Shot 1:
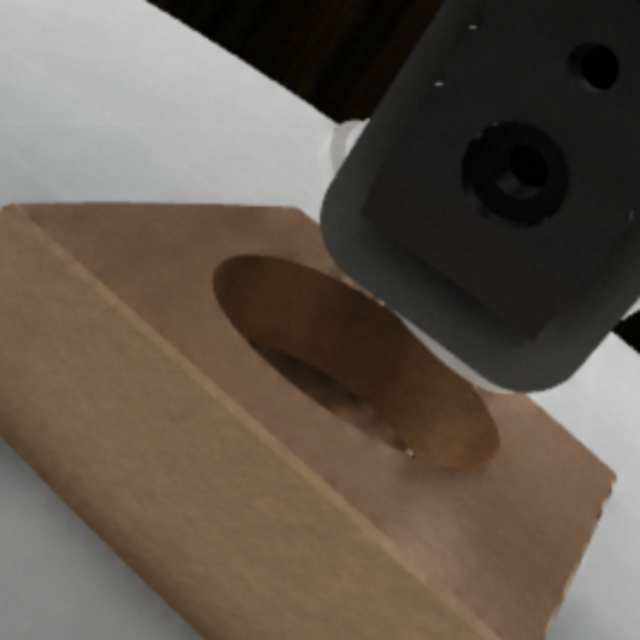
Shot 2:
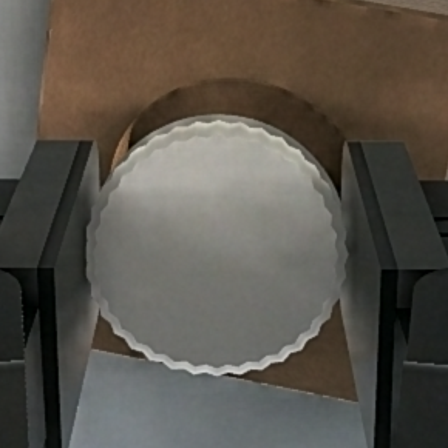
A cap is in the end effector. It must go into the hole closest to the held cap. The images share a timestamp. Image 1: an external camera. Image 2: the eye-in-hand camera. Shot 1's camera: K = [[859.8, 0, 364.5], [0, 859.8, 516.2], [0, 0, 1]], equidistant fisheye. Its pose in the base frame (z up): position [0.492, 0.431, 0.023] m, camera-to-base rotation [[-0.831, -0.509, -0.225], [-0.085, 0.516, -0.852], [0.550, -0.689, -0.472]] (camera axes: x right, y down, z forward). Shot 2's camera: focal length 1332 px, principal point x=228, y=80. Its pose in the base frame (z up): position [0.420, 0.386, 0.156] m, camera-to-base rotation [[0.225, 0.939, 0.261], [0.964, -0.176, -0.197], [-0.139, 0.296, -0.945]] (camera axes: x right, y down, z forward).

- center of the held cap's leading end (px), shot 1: x=431, y=251
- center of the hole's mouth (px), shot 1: x=362, y=350
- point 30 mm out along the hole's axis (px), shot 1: x=544, y=105
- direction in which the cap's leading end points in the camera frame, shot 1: [-0.74, 0.40, 0.55]
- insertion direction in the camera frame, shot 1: [-0.55, 0.69, 0.47]
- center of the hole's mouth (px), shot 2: x=237, y=201
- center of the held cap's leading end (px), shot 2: x=220, y=240
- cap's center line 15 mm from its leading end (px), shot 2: x=218, y=253
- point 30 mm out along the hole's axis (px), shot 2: x=200, y=304
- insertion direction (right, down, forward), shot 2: [0.14, -0.30, 0.94]
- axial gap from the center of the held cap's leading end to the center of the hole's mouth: 1.22 cm
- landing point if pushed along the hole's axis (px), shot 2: x=233, y=202
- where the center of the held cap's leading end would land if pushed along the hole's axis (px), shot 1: x=362, y=347
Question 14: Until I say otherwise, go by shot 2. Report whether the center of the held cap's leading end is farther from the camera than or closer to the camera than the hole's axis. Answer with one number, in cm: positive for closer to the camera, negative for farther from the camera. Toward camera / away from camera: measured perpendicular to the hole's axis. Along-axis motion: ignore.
-0.04
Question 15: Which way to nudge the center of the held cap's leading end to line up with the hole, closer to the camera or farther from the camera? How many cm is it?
closer, 0.04 cm
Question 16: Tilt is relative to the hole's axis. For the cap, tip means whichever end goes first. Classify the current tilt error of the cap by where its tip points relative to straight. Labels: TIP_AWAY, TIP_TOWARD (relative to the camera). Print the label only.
TIP_AWAY
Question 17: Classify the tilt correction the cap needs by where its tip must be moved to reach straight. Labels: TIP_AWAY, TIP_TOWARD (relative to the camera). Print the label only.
TIP_TOWARD
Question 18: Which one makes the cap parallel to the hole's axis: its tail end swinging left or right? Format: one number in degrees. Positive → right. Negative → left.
-1.2
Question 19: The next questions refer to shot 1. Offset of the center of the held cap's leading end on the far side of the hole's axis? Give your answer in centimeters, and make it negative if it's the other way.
0.05
